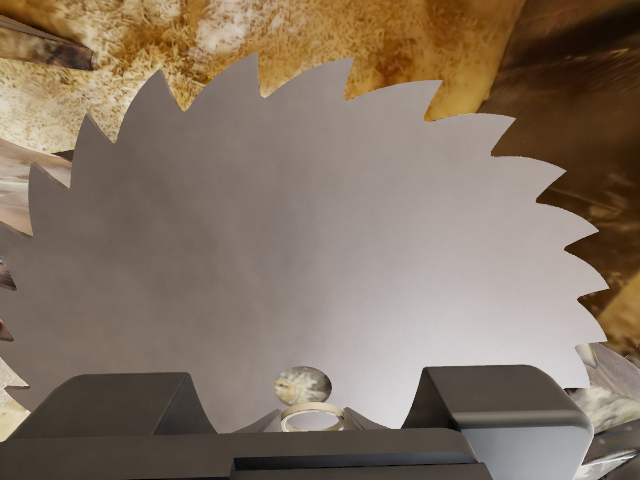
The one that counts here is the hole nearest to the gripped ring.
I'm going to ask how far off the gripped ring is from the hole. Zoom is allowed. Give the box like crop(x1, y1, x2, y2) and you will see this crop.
crop(230, 320, 390, 480)
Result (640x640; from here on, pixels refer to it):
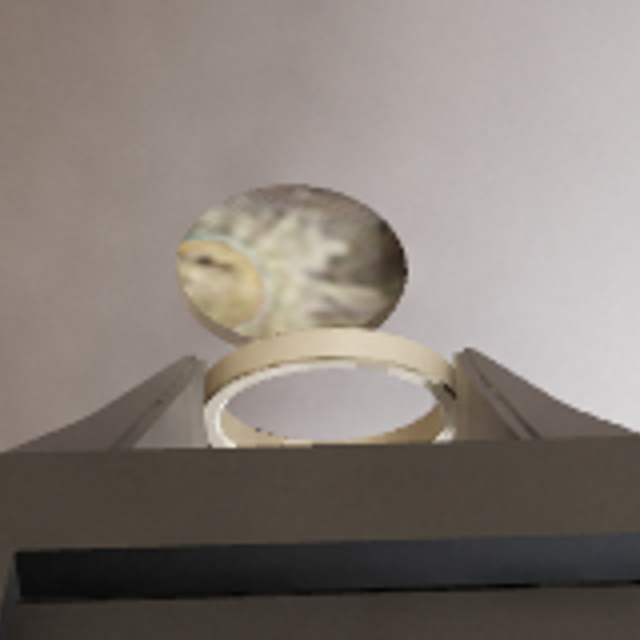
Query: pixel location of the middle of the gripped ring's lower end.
x=330, y=391
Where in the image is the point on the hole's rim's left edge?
x=174, y=273
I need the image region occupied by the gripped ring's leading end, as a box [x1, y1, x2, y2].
[200, 327, 460, 448]
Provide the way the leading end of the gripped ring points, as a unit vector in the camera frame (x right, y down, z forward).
[-0.03, -0.60, 0.80]
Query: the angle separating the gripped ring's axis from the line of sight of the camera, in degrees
66
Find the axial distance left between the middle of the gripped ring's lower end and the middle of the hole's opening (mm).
19.1
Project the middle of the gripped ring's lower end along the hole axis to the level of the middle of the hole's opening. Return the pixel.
x=330, y=259
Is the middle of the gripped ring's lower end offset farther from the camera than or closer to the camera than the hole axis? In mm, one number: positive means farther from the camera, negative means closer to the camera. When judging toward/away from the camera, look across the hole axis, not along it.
-2.7
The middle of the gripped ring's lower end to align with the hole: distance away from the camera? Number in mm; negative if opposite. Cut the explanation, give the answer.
2.7
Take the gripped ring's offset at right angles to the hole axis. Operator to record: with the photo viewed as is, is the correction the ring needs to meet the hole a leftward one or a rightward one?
Leftward
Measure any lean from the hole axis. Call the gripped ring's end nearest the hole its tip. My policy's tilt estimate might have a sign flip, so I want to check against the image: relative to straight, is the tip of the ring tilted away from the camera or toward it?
The tip is tilted toward the camera.
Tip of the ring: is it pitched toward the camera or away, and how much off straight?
Toward, 14°
